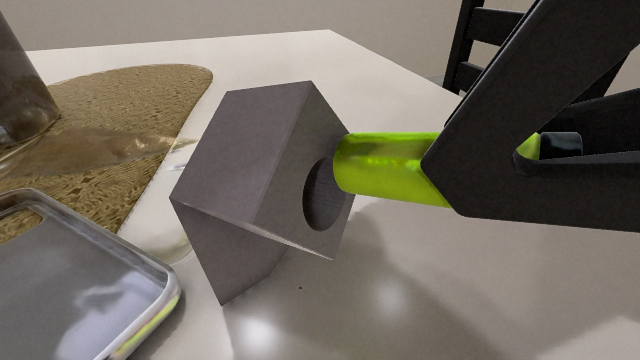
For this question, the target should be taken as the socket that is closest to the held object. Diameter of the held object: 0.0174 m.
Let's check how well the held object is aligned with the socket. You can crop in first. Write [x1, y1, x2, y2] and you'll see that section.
[190, 0, 440, 250]
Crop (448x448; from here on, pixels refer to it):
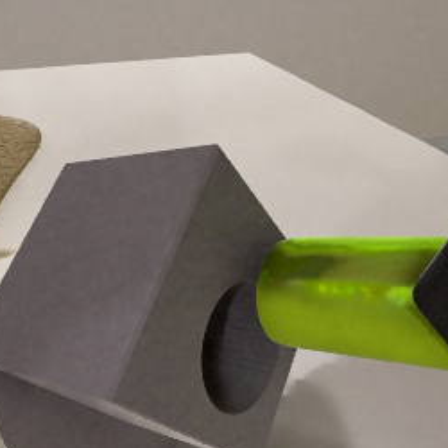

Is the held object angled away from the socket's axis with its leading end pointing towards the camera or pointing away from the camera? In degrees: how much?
0 deg

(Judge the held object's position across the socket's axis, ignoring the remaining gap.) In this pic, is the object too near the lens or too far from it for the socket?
Too far

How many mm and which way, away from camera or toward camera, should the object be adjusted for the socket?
3.8 mm toward the camera.
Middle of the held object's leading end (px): (281, 291)
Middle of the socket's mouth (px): (244, 347)
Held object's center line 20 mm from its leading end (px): (406, 301)
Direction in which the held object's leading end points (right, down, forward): [-0.80, -0.10, 0.59]
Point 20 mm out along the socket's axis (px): (365, 369)
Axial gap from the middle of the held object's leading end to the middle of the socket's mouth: 0.32 cm
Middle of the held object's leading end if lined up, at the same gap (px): (261, 350)
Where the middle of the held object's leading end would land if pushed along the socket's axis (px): (265, 290)
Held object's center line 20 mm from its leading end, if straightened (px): (406, 302)
